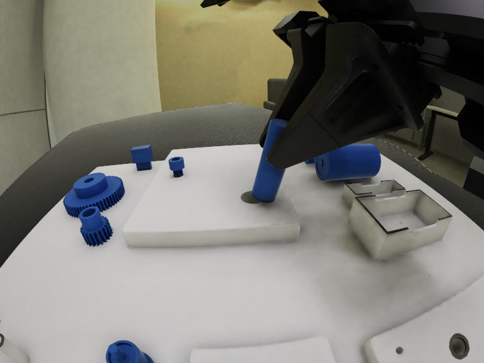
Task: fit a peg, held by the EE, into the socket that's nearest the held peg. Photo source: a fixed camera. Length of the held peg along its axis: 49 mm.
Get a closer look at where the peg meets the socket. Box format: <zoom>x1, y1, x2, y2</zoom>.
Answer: <zoom>210, 110, 330, 230</zoom>
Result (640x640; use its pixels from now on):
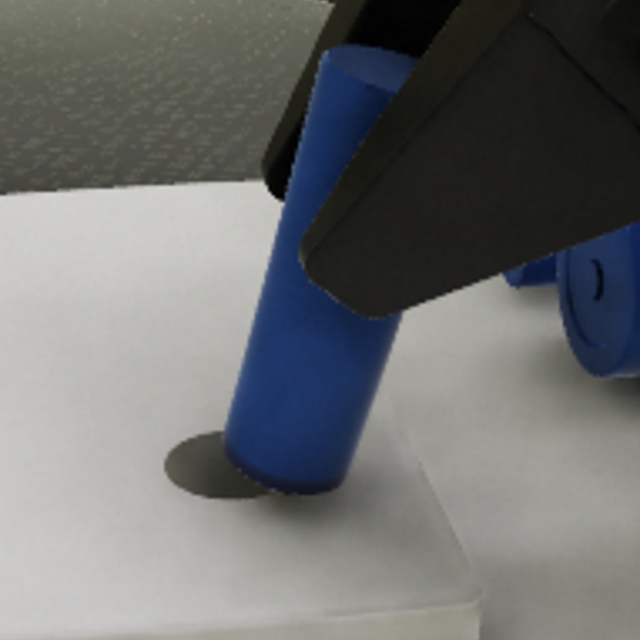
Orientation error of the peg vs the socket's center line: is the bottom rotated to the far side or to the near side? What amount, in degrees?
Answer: 6° to the far side
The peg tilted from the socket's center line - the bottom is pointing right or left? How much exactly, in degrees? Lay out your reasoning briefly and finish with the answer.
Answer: Bottom at [285, 455]
30 mm back along its center line: [351, 235]
If it were straight, that would be at [287, 217]
The difference has a component of 62.7 px right
At about 9.17 px/mm, that's 62.7 / 9.17 = 6.8 mm
Its top leans asin(6.8 / 30) = 13° that way, so its bottom points left
Answer: 13° left
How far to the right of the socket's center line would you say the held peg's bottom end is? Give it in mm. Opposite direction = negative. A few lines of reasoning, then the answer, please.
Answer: Bottom at [285, 455], socket at [231, 462]
Gap along the axis ≈ 3.5 mm
Pushed straight in, it lands at [285, 480]
Its miss has a component of 53.4 px right
Scale that way ≈ 8.08 px/mm
Offset = 53.4 / 8.08 = 6.6 mm
Answer: 6.6
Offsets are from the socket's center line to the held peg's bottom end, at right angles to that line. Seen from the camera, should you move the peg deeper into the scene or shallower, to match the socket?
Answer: Deeper
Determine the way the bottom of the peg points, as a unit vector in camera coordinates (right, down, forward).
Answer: [-0.19, 0.82, 0.54]
